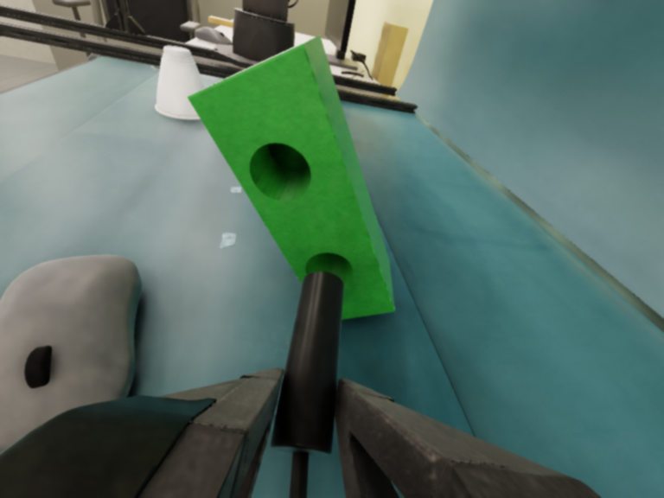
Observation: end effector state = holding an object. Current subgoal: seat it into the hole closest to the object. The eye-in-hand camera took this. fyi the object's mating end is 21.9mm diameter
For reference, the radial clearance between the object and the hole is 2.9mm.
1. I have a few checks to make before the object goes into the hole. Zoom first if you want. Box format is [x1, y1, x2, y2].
[220, 160, 500, 440]
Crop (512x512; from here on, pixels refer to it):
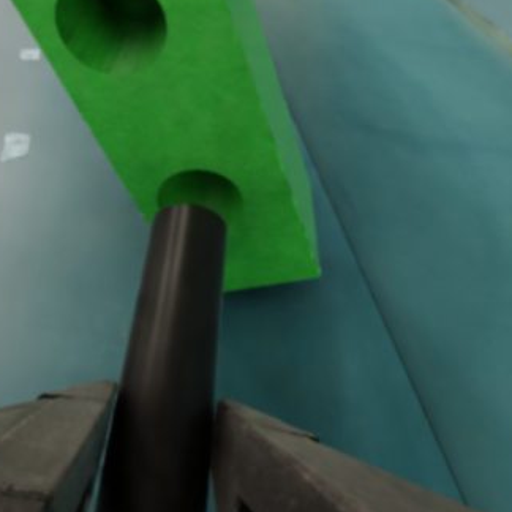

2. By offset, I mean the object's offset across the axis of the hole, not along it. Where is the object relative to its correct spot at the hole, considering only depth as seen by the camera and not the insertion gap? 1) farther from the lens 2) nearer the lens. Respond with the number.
2

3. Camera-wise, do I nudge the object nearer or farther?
farther

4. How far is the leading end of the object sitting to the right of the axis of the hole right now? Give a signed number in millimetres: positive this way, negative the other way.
-2.2

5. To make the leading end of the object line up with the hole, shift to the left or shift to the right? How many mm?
2.2 mm right

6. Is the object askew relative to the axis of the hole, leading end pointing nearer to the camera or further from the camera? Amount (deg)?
7.7° nearer

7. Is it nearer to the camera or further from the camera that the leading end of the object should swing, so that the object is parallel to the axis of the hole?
further

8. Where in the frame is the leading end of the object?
[189, 225]

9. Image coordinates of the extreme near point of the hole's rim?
[204, 170]

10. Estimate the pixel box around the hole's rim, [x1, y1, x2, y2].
[156, 169, 243, 231]

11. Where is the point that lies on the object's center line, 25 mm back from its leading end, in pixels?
[178, 306]

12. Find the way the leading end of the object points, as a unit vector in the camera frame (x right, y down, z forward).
[0.09, -0.74, 0.67]

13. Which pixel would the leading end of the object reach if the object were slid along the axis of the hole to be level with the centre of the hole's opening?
[194, 187]

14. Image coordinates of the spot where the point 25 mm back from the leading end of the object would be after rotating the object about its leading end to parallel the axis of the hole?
[179, 299]

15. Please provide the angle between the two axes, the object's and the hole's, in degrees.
7.7
